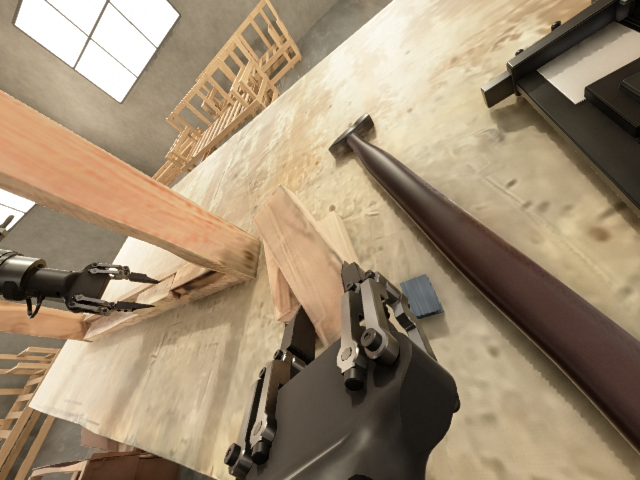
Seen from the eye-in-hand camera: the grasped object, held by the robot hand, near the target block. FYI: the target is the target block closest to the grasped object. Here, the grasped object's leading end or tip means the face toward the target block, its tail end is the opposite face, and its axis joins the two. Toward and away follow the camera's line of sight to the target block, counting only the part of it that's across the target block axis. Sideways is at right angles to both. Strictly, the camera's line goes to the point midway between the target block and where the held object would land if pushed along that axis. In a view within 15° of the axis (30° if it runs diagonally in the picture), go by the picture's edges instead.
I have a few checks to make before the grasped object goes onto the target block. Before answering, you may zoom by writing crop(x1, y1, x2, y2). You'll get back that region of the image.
crop(210, 150, 530, 470)
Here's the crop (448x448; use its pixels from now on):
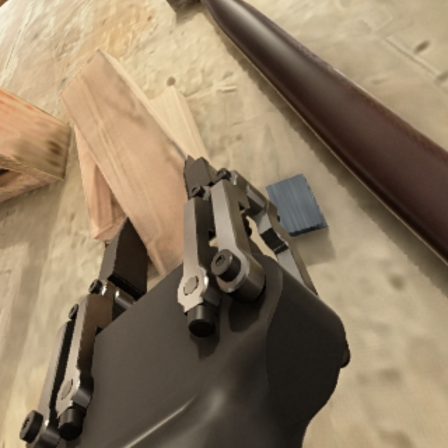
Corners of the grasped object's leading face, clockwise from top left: (116, 59), (245, 218), (180, 272), (78, 103)
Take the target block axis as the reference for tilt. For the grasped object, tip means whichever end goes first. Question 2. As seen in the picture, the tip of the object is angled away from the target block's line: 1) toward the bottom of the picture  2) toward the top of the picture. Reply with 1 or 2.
2
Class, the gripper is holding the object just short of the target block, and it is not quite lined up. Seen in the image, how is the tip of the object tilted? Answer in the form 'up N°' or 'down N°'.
up 9°
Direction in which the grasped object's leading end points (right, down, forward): [0.52, 0.24, 0.82]
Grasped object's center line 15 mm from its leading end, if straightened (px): (130, 139)
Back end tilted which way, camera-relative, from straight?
Toward the camera.
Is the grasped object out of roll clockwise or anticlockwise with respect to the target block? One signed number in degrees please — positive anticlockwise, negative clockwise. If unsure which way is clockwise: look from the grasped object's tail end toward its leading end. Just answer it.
14
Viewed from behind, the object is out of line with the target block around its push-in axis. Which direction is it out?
Counterclockwise
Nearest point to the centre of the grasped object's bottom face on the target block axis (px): (145, 145)
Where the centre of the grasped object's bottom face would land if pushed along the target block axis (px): (170, 167)
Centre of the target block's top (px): (172, 164)
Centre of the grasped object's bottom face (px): (143, 148)
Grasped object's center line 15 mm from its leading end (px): (131, 144)
